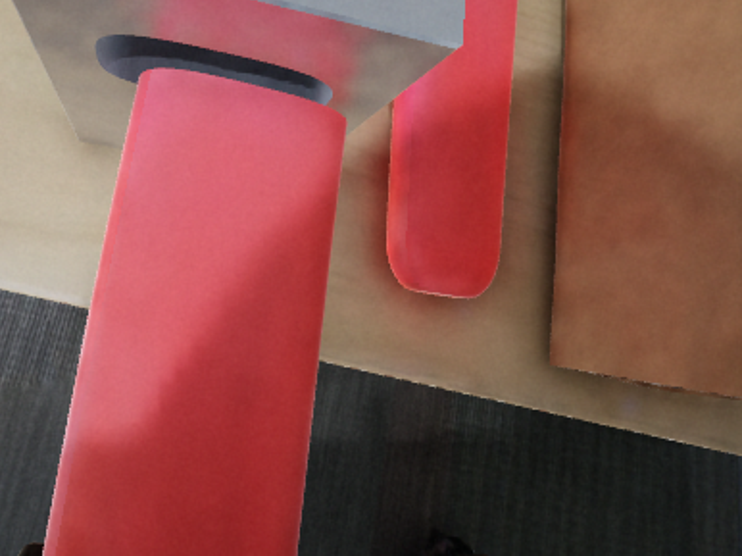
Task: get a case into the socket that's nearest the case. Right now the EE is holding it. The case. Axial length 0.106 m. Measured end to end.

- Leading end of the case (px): (243, 108)
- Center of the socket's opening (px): (215, 79)
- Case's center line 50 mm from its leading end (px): (203, 367)
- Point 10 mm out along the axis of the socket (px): (207, 126)
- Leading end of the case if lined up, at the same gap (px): (212, 99)
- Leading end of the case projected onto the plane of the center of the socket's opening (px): (246, 89)
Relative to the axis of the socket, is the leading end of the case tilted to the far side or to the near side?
Far side
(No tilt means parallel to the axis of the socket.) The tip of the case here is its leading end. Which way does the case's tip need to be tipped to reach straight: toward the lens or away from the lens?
Toward the lens, by 7.2°.
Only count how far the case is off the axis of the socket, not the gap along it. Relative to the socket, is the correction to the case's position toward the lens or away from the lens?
Toward the lens
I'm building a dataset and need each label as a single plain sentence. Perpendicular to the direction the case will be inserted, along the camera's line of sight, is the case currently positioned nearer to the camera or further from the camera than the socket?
It is positioned further from the camera.
